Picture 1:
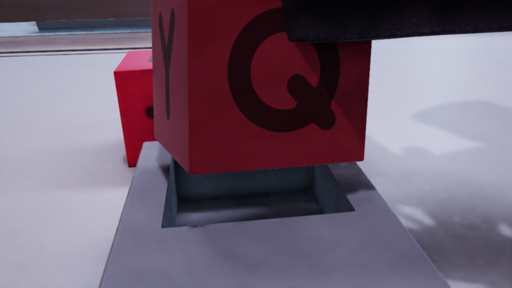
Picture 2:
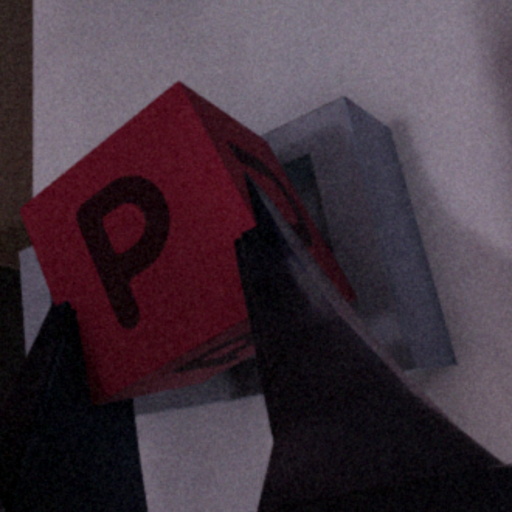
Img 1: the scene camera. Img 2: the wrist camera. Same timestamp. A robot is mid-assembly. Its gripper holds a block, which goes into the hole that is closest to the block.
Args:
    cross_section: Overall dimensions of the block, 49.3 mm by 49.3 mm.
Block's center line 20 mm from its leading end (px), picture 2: [200, 256]
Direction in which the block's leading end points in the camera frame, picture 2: [0.51, 0.12, 0.85]
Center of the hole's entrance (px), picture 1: [250, 177]
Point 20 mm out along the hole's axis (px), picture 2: [208, 258]
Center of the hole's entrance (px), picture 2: [250, 266]
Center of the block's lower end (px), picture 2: [234, 262]
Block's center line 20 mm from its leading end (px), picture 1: [250, 82]

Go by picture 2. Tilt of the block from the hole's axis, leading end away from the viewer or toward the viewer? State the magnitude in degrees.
10.6 degrees away

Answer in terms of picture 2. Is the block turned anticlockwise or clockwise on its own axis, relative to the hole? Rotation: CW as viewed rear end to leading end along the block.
Anticlockwise

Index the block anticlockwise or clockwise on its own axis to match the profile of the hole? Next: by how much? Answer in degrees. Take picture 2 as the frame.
15.4 degrees clockwise
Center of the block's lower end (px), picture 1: [249, 148]

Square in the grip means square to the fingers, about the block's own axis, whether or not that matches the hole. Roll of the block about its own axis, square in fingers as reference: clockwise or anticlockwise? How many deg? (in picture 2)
8.5 degrees anticlockwise
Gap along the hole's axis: 9.3 mm
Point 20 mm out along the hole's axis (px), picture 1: [247, 116]
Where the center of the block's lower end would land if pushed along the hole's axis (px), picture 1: [250, 176]
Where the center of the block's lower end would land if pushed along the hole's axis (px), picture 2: [252, 265]

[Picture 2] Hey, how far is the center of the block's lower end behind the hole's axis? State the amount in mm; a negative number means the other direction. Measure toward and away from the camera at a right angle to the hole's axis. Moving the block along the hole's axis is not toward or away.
-0.7

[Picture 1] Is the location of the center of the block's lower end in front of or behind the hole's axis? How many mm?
0.7 mm behind
